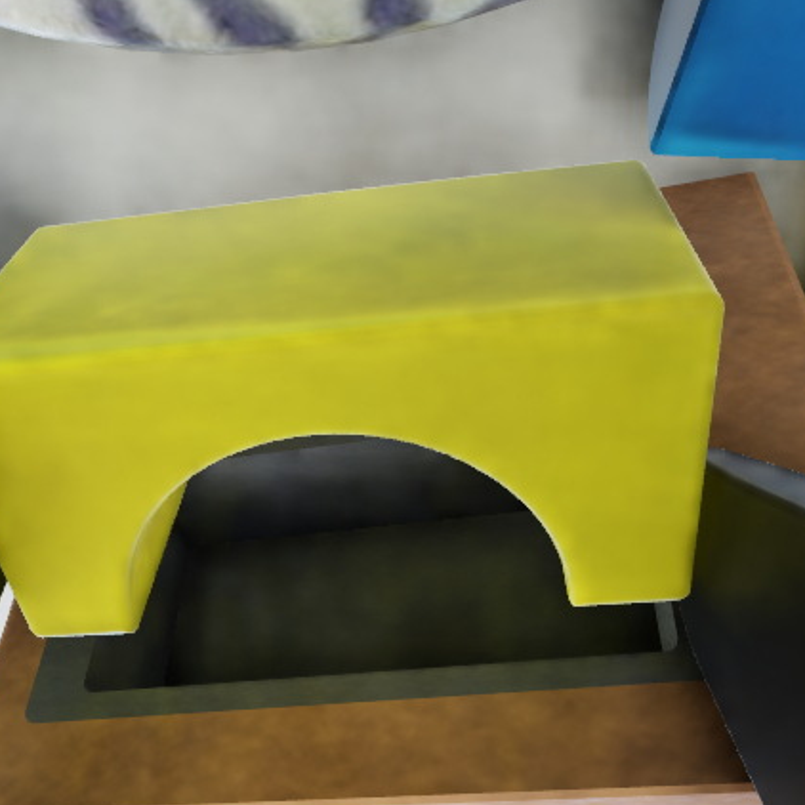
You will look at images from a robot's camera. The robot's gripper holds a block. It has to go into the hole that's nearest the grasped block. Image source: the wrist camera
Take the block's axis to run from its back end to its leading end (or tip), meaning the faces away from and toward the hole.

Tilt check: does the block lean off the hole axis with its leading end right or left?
left
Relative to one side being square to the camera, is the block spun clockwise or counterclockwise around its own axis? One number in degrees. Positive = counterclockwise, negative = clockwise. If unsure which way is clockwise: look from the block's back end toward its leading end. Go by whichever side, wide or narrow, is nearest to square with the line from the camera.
-9
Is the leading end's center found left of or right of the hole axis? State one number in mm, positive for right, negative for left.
0.0
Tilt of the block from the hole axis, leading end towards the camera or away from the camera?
towards
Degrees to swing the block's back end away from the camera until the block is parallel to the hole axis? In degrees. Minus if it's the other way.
-11
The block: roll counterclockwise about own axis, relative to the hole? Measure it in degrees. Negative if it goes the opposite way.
+2
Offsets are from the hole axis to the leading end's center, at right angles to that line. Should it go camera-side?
No.
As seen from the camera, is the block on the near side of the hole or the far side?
near
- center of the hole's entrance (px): (366, 545)
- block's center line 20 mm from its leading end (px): (329, 355)
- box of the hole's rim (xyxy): [82, 407, 683, 693]
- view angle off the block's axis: 50°
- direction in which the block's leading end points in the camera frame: [0.13, 0.80, 0.58]
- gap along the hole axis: 7.9 mm
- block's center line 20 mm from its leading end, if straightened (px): (302, 391)
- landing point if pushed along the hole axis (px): (373, 563)
